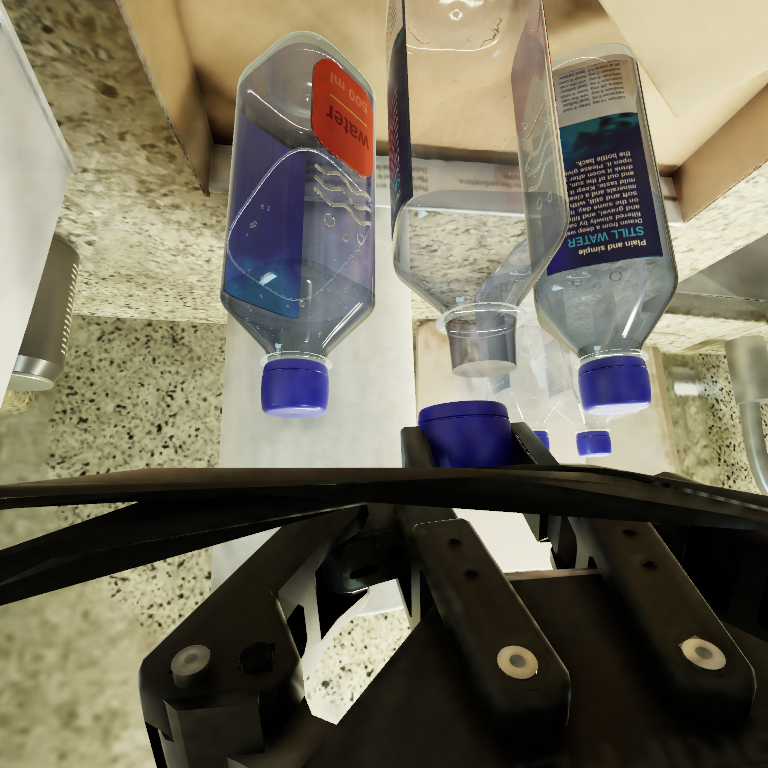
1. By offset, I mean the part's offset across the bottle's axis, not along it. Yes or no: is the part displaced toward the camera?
Yes
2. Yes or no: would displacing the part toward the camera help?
No
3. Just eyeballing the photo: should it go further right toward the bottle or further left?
It should go further right.
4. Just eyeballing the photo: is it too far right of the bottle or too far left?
It's too far left.
